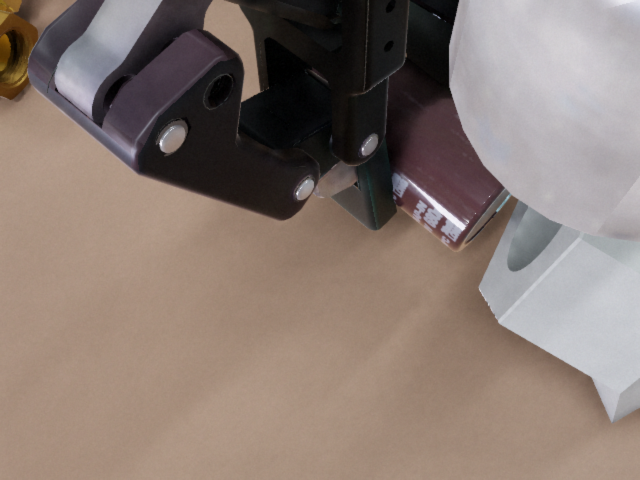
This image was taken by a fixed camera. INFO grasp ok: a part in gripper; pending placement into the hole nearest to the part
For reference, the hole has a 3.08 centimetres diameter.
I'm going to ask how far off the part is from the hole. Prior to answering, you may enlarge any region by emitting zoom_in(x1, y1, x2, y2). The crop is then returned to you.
zoom_in(290, 20, 640, 370)
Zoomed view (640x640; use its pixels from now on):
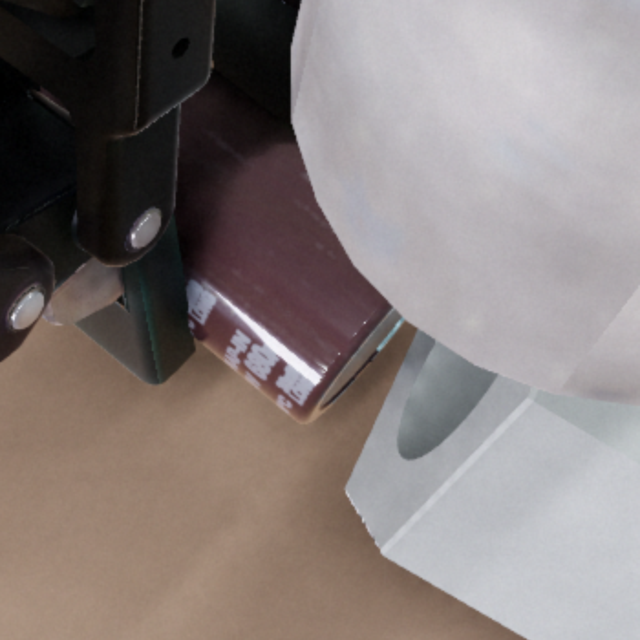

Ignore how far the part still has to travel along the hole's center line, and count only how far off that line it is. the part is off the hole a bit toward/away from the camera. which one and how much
away, 12 mm

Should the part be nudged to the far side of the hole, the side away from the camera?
No

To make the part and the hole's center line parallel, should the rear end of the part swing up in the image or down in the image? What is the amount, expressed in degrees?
8° down

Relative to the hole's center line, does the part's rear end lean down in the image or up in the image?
up

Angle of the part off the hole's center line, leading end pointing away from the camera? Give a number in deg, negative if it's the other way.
-18

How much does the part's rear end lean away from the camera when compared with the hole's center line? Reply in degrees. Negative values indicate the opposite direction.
+18

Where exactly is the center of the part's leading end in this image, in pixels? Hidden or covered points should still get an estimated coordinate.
[377, 341]

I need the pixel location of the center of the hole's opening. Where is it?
[468, 351]

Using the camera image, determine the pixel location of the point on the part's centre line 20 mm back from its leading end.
[259, 246]

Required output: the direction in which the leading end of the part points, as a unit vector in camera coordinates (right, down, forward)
[0.74, 0.63, -0.21]

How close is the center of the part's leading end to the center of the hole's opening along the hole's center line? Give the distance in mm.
8 mm

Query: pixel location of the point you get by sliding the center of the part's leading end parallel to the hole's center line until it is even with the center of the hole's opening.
[427, 370]
